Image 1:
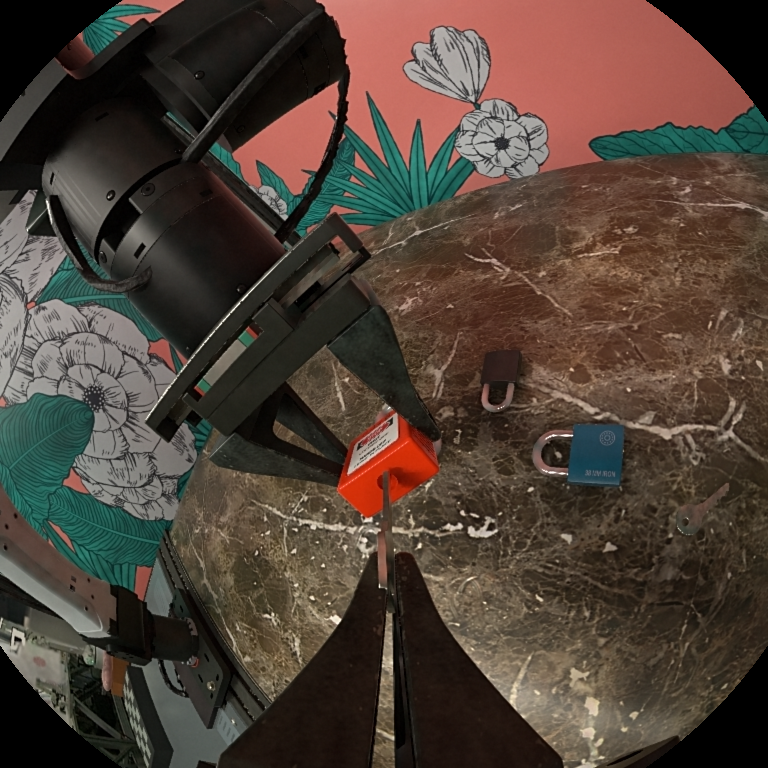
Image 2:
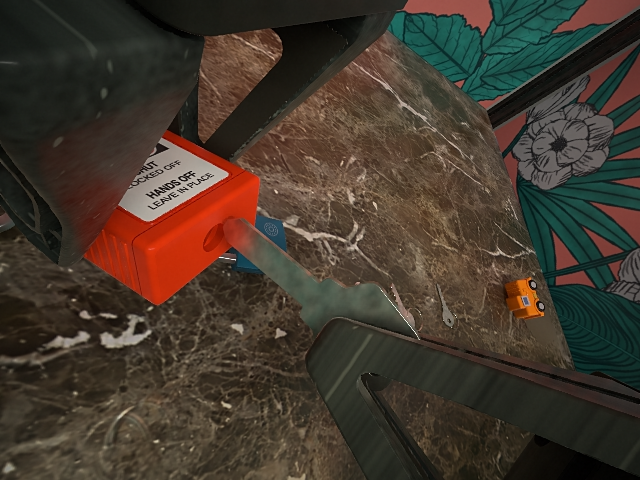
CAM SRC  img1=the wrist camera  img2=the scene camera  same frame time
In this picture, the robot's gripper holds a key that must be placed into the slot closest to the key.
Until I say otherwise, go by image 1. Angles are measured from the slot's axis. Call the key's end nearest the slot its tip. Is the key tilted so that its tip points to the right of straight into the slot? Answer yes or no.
no
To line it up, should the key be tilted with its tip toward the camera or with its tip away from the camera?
Tilt it 10° with its tip away from the camera.
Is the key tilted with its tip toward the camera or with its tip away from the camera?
It's tilted 10° with its tip toward the camera.
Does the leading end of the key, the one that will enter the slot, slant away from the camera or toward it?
toward
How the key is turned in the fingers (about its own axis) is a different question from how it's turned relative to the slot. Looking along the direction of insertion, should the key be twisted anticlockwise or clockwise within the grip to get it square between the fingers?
clockwise
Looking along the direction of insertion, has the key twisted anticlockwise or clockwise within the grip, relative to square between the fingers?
anticlockwise
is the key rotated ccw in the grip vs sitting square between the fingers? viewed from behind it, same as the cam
yes
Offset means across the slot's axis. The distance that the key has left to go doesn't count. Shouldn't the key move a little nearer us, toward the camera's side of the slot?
No
